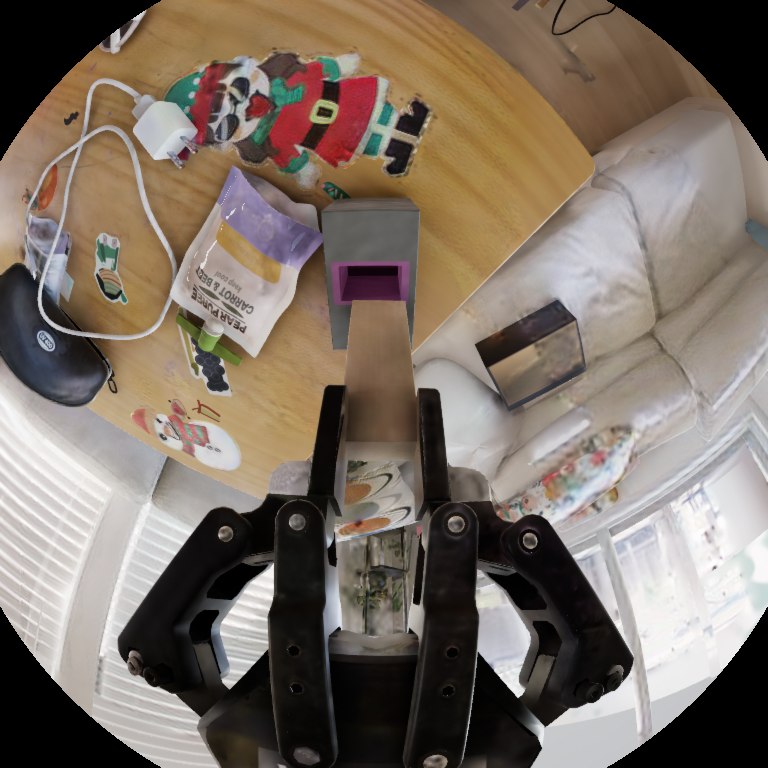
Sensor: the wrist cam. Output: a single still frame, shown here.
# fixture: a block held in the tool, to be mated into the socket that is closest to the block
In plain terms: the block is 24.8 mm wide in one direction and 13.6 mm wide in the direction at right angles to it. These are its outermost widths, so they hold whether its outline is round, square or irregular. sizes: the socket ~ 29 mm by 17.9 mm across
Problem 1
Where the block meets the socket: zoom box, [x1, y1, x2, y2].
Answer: [200, 190, 510, 500]
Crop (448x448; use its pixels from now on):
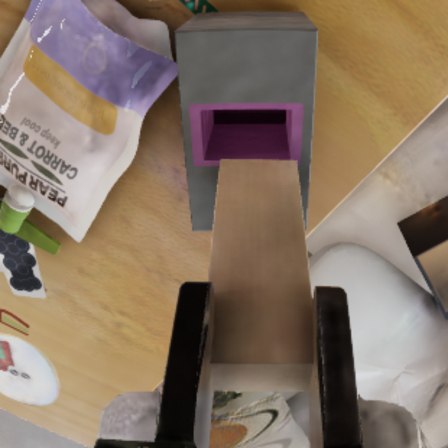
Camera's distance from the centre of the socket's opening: 14.5 cm
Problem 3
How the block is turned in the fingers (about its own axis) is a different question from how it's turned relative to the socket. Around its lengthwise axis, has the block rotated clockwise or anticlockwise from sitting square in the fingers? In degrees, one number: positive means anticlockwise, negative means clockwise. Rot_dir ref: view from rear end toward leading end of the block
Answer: -1
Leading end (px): (258, 175)
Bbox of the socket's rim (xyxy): [200, 109, 292, 160]
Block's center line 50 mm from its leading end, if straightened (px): (256, 270)
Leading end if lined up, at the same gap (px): (246, 138)
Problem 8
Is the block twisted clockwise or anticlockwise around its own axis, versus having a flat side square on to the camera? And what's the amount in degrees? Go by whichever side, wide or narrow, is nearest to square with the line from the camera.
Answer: Clockwise, 1°
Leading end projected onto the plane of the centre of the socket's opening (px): (258, 172)
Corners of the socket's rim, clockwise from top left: (200, 110), (292, 109), (290, 160), (203, 160)
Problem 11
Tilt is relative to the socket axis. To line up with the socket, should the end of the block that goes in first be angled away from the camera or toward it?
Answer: away
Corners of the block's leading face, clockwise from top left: (220, 158), (296, 159), (293, 192), (221, 191)
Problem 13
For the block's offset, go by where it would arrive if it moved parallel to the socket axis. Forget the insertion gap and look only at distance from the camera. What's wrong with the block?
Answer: Too far from the camera.
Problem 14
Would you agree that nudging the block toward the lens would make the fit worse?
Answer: No
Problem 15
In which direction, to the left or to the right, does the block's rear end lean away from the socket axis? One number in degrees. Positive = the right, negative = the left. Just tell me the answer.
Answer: 1
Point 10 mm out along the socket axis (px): (245, 147)
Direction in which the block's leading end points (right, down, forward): [-0.01, -0.76, 0.65]
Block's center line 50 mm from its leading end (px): (258, 292)
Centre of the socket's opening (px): (246, 135)
